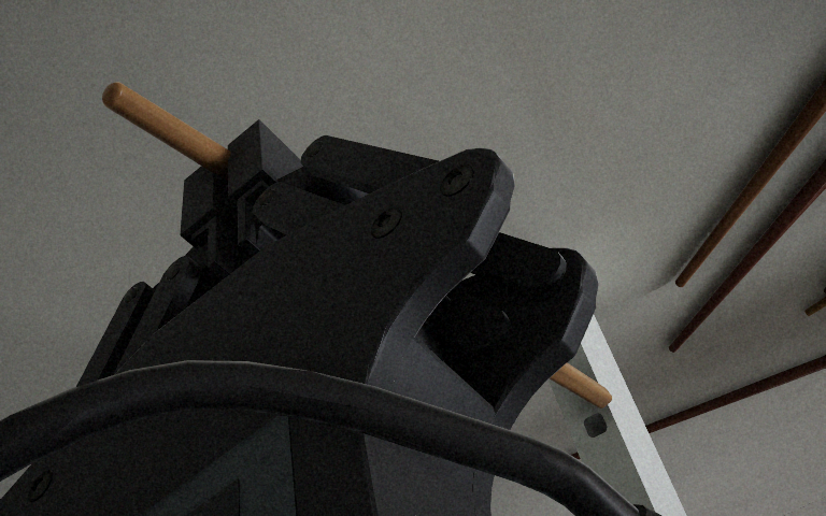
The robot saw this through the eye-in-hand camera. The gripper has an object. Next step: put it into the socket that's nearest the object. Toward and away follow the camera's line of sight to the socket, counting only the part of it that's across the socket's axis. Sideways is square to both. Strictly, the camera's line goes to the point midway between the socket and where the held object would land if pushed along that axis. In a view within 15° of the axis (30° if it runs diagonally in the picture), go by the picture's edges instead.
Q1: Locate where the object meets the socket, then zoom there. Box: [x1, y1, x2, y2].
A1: [550, 360, 670, 480]
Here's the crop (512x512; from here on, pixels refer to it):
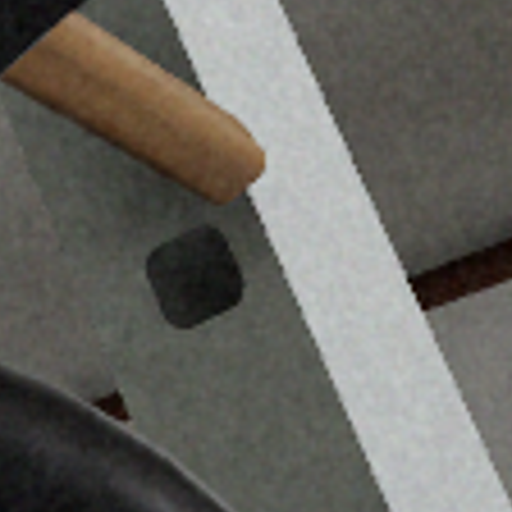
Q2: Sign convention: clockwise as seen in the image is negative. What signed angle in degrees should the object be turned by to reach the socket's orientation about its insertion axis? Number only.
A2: -13
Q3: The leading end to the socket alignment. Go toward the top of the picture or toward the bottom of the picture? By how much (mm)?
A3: down, 10.0 mm
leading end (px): [224, 161]
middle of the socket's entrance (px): [194, 277]
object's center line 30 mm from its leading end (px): [102, 85]
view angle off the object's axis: 22 deg
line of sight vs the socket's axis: 23 deg
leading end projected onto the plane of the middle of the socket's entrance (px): [240, 171]
